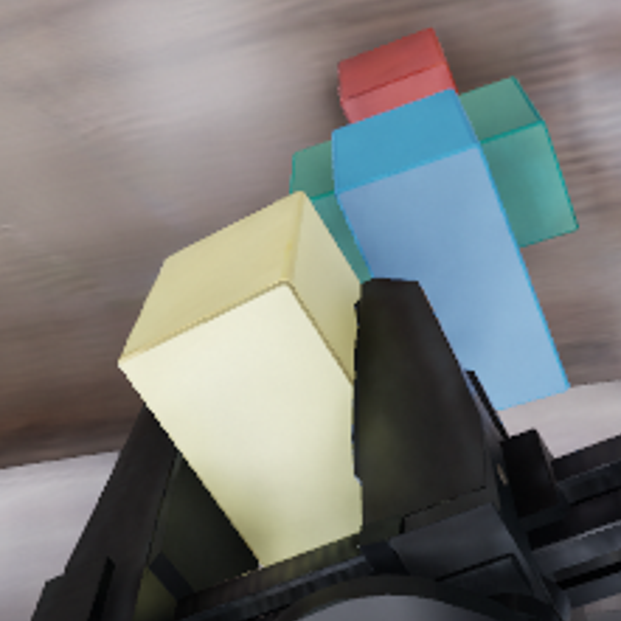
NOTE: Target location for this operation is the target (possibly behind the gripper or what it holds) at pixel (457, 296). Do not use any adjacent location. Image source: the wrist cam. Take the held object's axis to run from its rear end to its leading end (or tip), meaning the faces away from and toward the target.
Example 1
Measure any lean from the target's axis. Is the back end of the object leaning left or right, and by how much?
Left, 2°

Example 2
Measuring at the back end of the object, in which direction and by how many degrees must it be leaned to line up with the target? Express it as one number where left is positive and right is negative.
-2°

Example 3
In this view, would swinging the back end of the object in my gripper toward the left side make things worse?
Yes

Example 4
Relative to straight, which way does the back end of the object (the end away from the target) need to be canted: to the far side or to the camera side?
Far side

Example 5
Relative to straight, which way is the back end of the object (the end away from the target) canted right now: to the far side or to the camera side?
Camera side

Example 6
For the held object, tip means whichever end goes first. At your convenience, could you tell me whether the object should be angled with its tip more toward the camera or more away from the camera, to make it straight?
Toward

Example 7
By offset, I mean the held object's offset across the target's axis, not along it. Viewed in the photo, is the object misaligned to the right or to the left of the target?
Left

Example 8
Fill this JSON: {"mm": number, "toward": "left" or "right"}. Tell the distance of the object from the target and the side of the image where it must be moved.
{"mm": 26.7, "toward": "right"}

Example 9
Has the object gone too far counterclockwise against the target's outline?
Yes

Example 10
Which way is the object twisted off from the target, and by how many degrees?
Counterclockwise, 8°
